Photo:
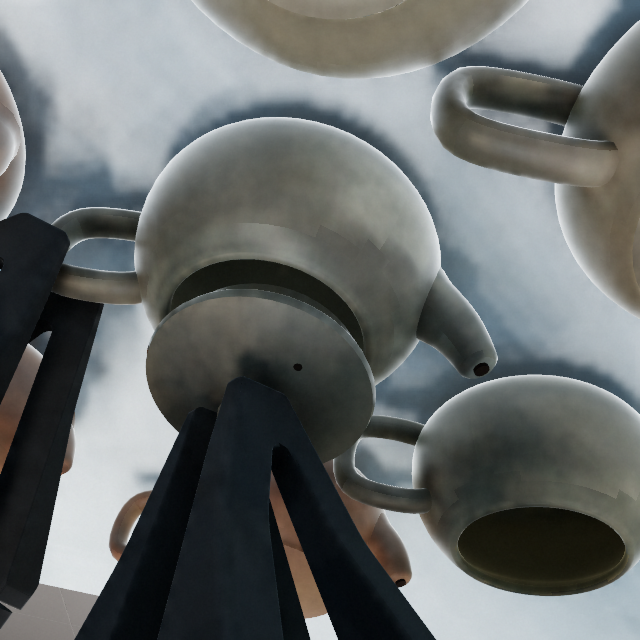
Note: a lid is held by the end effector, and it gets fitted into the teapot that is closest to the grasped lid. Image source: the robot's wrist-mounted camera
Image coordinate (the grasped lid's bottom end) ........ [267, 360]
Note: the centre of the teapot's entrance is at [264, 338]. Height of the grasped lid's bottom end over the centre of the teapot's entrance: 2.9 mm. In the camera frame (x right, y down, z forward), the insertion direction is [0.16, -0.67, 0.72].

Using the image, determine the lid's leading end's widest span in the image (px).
188 px
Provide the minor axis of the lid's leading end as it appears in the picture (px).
140 px
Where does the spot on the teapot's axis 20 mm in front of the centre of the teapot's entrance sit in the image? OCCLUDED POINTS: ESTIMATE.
[243, 404]
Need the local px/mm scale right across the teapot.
4.3
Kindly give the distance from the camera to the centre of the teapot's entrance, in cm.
16.1 cm
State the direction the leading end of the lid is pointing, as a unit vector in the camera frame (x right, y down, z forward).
[0.15, -0.59, 0.79]
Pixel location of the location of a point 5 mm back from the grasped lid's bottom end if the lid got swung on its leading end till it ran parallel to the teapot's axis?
[263, 376]
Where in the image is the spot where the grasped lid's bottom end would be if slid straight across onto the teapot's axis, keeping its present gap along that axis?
[261, 347]
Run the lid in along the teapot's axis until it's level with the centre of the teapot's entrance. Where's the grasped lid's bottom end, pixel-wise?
[270, 351]
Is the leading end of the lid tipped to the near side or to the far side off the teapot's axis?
Far side
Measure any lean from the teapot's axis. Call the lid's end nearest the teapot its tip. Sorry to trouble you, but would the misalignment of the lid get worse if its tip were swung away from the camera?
Yes
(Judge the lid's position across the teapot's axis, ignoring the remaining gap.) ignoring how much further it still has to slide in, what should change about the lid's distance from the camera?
make it closer
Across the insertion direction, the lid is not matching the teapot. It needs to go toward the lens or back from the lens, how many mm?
Toward the lens, 3.7 mm.
